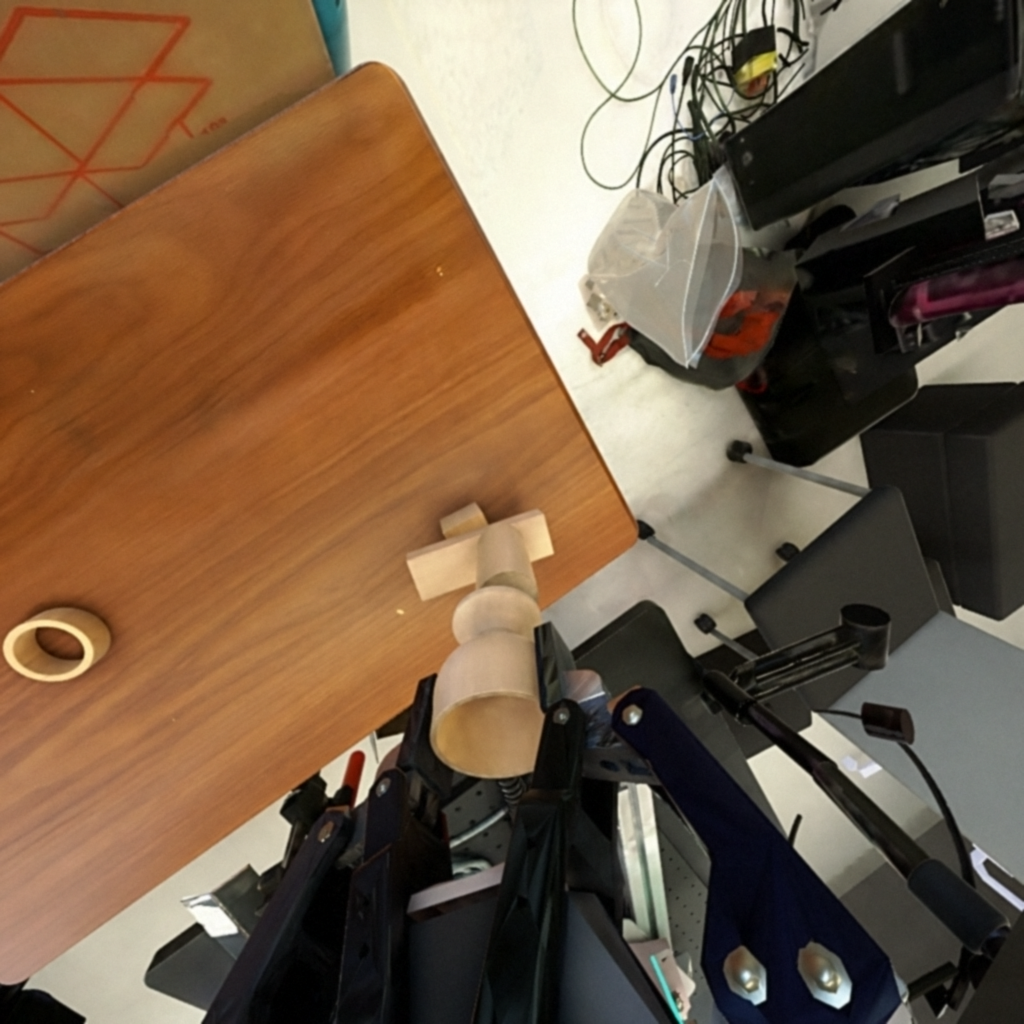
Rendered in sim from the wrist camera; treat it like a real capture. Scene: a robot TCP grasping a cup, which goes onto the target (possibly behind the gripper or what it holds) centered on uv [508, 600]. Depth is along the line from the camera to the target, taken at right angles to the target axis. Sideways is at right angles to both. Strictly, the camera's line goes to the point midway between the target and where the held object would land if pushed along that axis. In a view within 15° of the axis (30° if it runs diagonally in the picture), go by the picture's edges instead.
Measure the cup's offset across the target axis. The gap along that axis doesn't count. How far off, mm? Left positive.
8.2 mm

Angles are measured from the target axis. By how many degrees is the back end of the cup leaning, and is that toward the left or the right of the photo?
14.0°, toward the left.

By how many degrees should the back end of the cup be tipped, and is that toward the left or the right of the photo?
14.0°, toward the right.

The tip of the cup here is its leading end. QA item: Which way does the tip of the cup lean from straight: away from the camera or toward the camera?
The tip leans 6.2° toward the camera.

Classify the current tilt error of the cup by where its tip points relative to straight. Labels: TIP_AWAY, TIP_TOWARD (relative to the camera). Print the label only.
TIP_TOWARD

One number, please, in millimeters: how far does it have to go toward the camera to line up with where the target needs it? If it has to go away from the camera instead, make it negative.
+3.5 mm

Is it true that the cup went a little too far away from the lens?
Yes

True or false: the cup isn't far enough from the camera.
False
